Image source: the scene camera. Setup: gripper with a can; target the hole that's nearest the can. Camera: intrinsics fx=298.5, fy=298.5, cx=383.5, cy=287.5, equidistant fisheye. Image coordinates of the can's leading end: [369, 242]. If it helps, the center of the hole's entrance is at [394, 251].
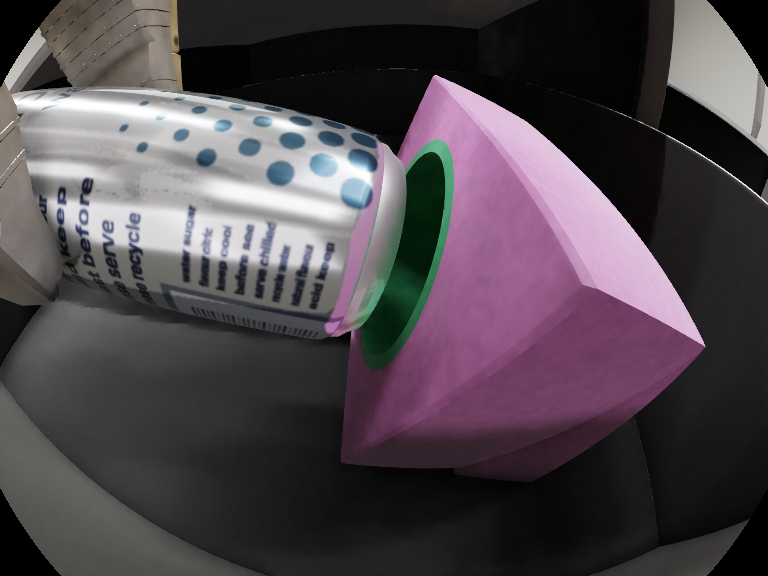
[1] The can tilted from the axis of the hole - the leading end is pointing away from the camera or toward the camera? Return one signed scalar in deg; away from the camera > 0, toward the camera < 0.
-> 6
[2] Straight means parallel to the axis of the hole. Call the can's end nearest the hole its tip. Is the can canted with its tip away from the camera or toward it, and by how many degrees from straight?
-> Tip away from the camera, 6°
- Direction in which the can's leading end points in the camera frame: [0.92, 0.20, 0.34]
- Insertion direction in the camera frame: [0.94, 0.24, 0.25]
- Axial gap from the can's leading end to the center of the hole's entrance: 7.4 mm
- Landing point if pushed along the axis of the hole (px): [395, 250]
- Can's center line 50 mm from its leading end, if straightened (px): [190, 197]
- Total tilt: 6°
